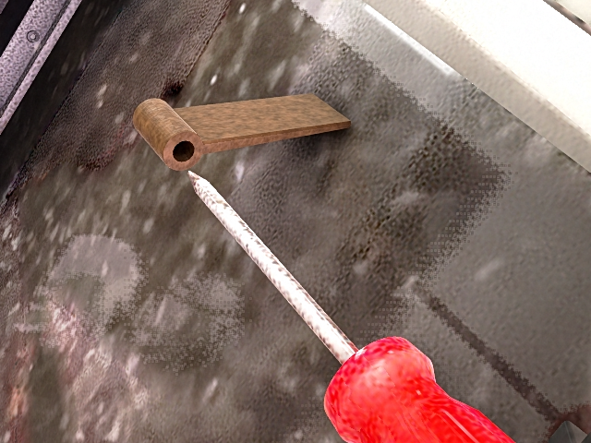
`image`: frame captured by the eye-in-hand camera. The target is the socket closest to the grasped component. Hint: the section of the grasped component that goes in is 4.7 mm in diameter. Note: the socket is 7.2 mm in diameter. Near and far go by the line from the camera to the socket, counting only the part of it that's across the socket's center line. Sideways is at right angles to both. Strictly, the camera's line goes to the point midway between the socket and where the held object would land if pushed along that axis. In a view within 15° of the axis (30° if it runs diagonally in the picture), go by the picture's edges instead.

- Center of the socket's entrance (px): (183, 151)
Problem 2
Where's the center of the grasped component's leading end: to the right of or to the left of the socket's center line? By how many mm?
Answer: Left, 3 mm
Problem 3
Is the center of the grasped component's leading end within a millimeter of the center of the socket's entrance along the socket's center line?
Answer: No
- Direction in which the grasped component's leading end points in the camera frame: [-0.51, -0.52, 0.69]
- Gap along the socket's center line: 12 mm
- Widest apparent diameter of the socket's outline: 23 px
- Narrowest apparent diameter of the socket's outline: 19 px
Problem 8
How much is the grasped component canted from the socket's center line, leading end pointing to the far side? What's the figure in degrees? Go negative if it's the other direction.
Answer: -1
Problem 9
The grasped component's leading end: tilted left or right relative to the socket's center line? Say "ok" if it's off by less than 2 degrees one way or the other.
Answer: ok
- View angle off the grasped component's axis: 38 degrees
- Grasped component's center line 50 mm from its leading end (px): (270, 267)
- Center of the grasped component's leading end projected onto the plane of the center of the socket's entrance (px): (173, 154)
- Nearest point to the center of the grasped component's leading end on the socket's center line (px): (200, 169)
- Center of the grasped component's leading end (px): (189, 172)
